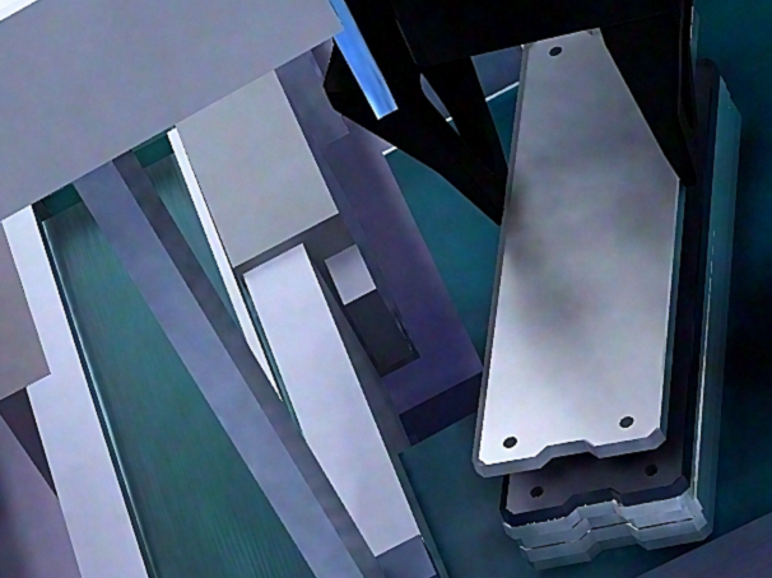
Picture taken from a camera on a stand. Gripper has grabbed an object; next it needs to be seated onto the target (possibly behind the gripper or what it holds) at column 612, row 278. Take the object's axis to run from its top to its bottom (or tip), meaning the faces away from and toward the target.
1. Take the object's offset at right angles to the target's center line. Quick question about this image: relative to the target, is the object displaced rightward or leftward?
It's displaced rightward.

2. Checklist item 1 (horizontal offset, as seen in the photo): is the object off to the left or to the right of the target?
Right
